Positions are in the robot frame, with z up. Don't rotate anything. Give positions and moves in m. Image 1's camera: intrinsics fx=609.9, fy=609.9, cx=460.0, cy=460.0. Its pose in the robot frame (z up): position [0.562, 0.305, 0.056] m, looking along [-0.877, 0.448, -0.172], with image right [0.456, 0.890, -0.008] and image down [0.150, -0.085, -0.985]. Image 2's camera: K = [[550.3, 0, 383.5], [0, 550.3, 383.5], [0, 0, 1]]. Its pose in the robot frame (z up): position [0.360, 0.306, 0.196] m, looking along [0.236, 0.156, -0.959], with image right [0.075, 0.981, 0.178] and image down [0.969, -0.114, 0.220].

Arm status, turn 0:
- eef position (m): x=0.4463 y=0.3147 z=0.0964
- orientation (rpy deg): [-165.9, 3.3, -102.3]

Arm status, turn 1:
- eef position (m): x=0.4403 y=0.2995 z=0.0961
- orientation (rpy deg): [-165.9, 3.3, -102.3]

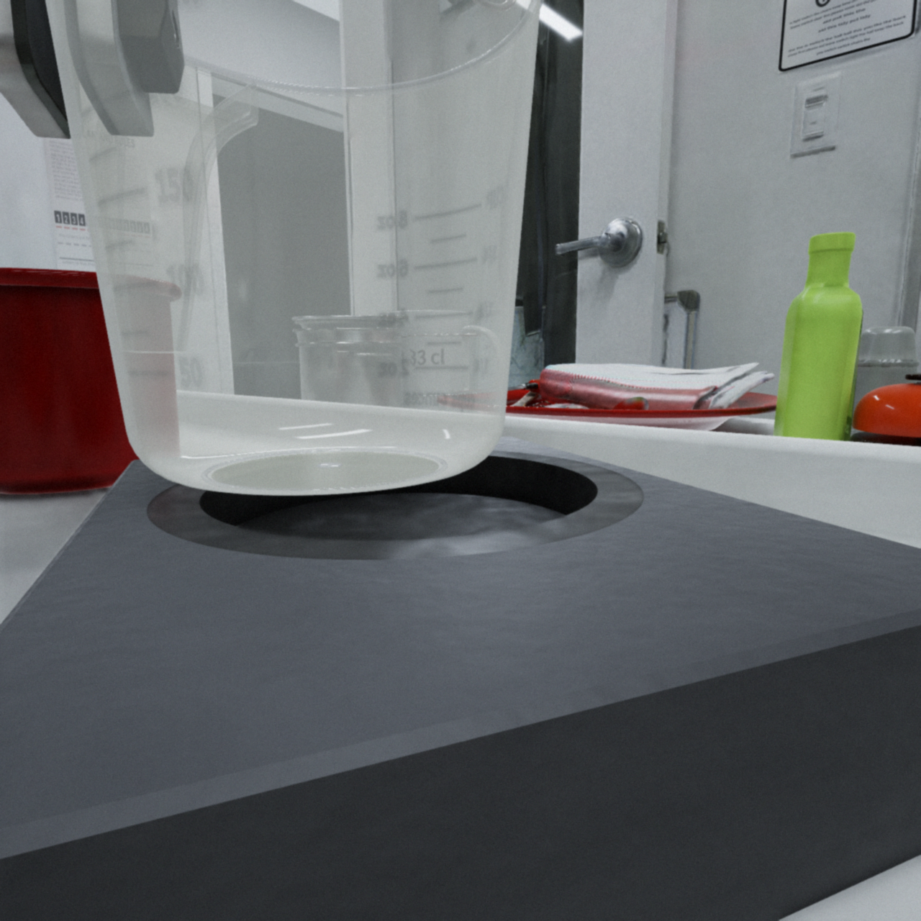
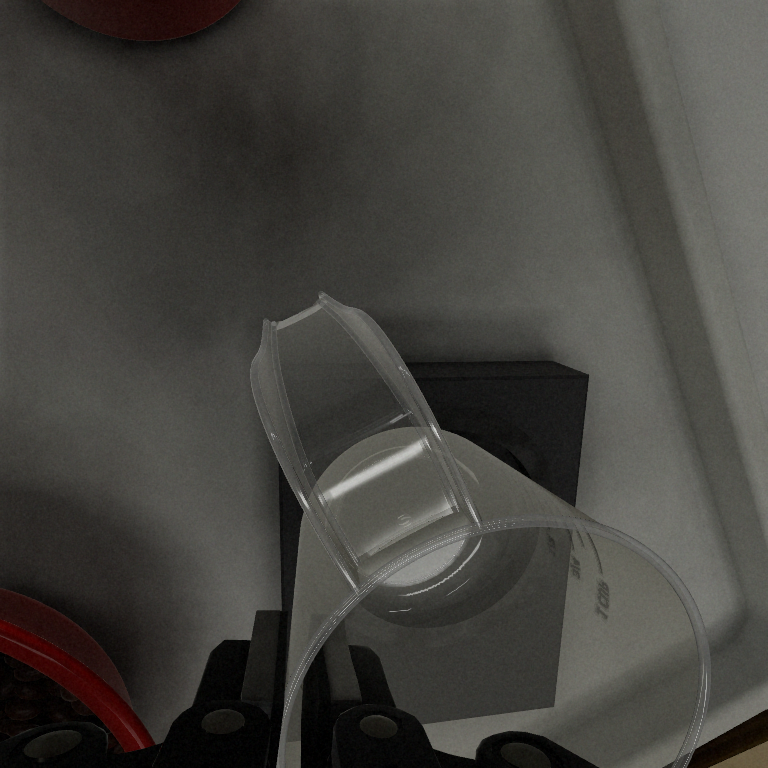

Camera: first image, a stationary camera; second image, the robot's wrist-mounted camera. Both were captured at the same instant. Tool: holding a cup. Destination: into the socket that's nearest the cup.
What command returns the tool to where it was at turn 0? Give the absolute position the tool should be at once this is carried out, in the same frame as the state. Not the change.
x=0.4463 y=0.3147 z=0.0964
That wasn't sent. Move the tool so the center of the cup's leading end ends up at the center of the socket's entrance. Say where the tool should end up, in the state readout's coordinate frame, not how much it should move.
x=0.4487 y=0.3118 z=0.0938
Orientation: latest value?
[-165.9, 3.3, -102.3]
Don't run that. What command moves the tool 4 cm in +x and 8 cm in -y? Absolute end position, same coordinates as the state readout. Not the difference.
x=0.4803 y=0.2195 z=0.0961
